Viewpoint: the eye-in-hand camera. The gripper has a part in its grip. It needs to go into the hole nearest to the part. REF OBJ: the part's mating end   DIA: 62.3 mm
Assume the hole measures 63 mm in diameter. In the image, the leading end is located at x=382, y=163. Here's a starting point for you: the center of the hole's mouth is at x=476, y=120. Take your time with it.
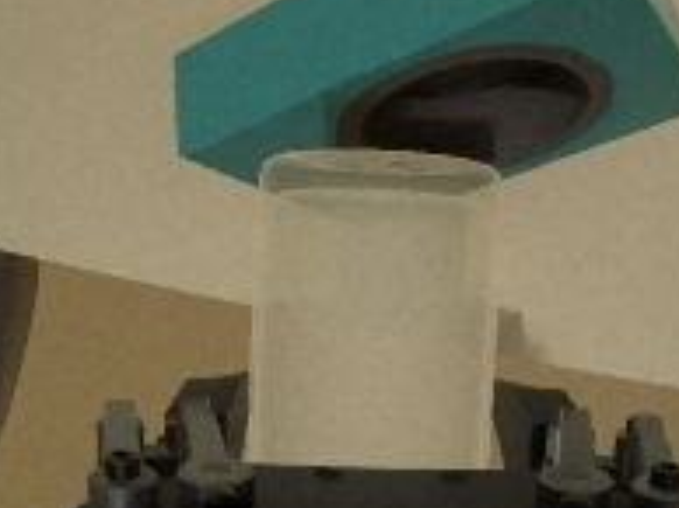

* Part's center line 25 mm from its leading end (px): x=377, y=260
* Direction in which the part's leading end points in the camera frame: [0.05, -1.00, 0.04]
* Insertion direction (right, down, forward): [-0.14, -0.93, 0.34]
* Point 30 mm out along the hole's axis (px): x=497, y=224
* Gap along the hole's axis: 10 mm
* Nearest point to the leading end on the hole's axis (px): x=483, y=154
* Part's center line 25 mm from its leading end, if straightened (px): x=396, y=254
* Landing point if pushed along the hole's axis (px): x=376, y=127

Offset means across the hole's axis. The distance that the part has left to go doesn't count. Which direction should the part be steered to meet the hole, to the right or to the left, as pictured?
It should be steered to the right.

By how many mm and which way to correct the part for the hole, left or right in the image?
26 mm right

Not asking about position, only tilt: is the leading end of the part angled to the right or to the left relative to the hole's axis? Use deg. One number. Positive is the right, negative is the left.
13

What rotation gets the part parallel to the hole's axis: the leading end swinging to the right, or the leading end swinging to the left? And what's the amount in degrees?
13° left

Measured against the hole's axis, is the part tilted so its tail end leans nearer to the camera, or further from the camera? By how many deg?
17° further
